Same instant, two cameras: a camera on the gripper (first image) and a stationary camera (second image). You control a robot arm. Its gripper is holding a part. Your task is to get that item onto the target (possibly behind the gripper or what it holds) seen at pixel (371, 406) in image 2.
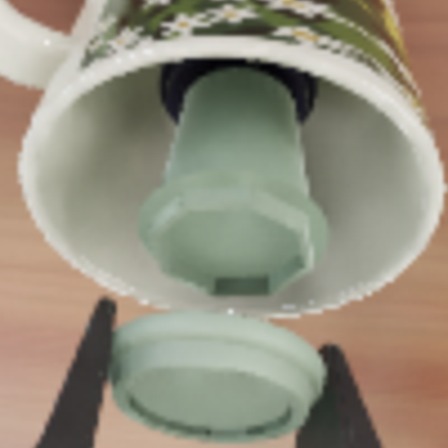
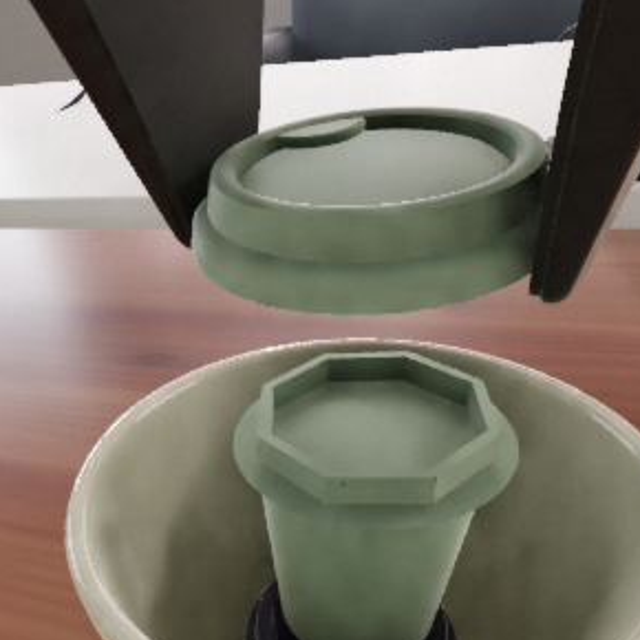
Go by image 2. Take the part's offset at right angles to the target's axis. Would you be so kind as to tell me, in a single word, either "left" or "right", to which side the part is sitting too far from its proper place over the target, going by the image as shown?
left
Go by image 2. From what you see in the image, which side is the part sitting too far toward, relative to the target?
The left
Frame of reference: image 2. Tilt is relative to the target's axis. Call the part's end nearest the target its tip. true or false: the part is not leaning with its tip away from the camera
false
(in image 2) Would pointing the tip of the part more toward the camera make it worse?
No
